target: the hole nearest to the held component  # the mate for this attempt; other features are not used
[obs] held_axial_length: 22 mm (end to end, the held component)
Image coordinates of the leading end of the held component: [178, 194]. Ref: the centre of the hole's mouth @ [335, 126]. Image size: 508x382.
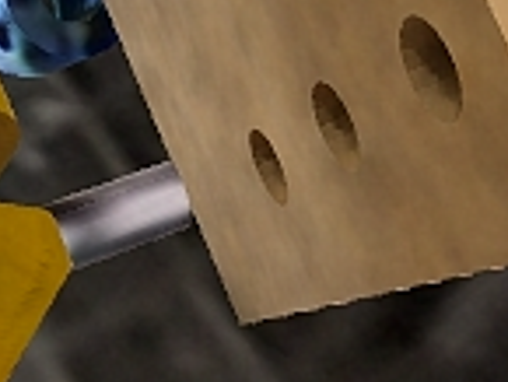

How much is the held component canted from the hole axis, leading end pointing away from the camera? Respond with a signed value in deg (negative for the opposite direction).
-1
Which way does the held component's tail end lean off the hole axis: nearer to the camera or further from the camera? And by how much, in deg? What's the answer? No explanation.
further, 1°
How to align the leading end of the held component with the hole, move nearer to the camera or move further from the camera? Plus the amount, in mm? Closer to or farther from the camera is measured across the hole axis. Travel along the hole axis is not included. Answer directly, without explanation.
further, 3 mm
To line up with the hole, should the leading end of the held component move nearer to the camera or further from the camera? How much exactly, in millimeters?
further, 3 mm
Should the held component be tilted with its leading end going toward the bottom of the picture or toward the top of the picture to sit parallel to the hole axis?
up
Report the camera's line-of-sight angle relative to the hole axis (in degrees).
71°
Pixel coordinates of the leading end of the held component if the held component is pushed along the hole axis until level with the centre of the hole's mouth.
[345, 120]
